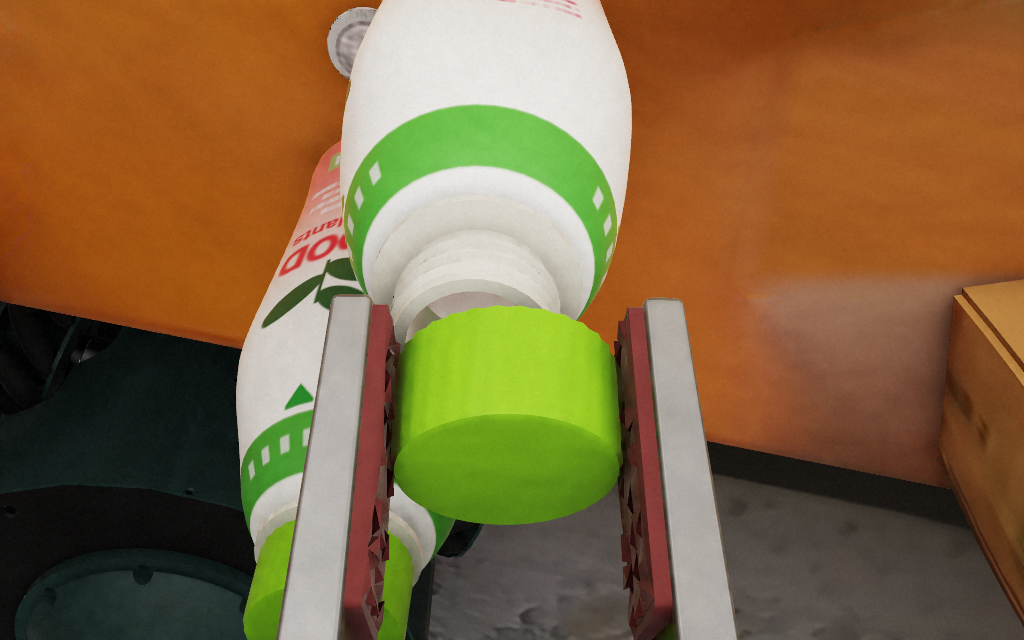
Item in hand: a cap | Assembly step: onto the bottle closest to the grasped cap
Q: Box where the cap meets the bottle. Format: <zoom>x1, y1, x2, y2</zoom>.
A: <zoom>310, 180, 690, 560</zoom>
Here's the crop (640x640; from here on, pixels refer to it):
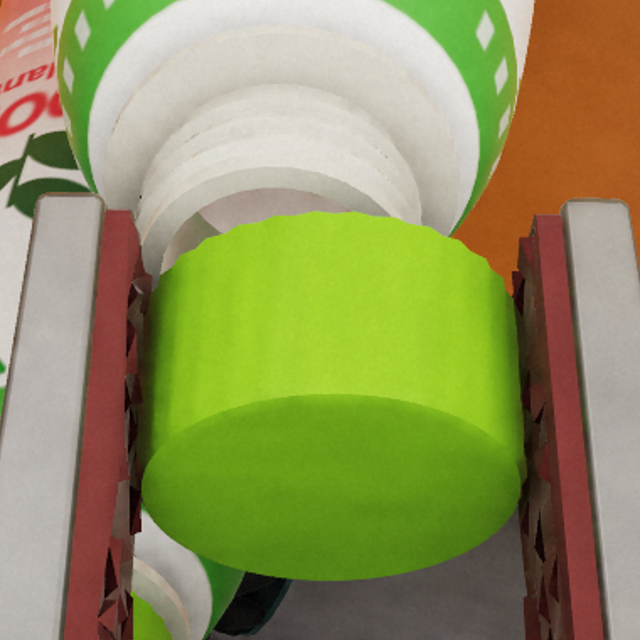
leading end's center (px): (330, 329)
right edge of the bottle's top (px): (417, 288)
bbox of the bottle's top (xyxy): [136, 166, 415, 389]
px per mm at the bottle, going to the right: 11.3
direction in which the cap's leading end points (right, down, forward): [-0.01, -0.78, 0.63]
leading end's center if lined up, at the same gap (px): (274, 330)
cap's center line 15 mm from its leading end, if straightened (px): (329, 452)
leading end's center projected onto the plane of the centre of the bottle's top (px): (330, 283)
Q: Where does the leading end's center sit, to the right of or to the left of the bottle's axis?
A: right
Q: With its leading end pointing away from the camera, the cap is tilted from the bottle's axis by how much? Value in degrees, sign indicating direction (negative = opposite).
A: -15.8
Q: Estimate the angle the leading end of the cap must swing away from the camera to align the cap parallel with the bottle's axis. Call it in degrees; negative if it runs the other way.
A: +15.8
